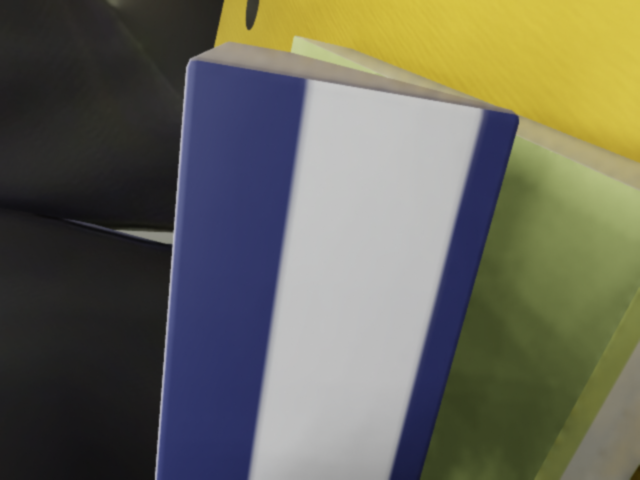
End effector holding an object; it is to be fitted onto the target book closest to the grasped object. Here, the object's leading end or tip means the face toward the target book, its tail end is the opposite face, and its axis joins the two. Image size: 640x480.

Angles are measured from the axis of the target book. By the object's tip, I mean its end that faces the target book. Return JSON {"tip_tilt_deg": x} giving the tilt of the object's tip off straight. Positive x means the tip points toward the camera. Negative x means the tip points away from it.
{"tip_tilt_deg": 12}
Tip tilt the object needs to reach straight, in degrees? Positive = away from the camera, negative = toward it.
+12°
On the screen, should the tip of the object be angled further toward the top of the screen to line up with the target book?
Yes
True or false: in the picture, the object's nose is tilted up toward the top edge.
False
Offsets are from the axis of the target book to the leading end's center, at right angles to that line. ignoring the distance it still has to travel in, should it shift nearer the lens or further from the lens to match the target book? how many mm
further from the lens, 31.7 mm
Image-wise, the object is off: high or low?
Low
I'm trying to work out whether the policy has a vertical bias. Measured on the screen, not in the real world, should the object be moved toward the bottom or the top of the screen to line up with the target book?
Top
